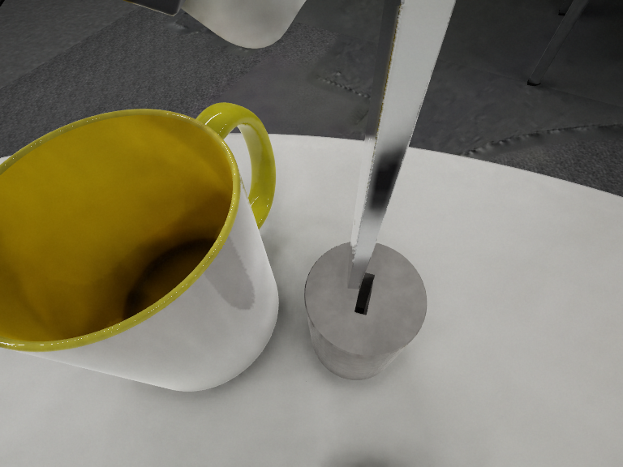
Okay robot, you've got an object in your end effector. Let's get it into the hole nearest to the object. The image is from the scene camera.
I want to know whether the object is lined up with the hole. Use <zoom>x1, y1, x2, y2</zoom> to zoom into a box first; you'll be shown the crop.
<zoom>190, 120, 460, 390</zoom>
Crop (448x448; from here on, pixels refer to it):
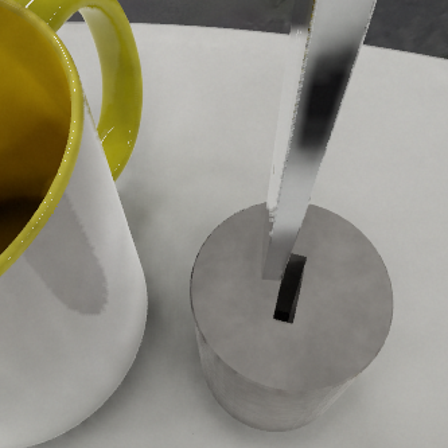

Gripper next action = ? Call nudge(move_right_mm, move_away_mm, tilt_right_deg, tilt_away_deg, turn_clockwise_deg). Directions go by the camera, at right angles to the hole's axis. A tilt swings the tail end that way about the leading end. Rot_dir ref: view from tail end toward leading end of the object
nudge(5.1, 0.3, -1, 7, 11)
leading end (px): (271, 255)
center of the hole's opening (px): (290, 286)
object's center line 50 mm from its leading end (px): (299, 121)
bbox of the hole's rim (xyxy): [272, 252, 307, 324]
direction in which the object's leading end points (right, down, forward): [0.06, 0.40, 0.91]
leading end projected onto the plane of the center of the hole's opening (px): (266, 282)
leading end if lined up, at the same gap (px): (297, 260)
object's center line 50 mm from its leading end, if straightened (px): (300, 74)
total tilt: 7°
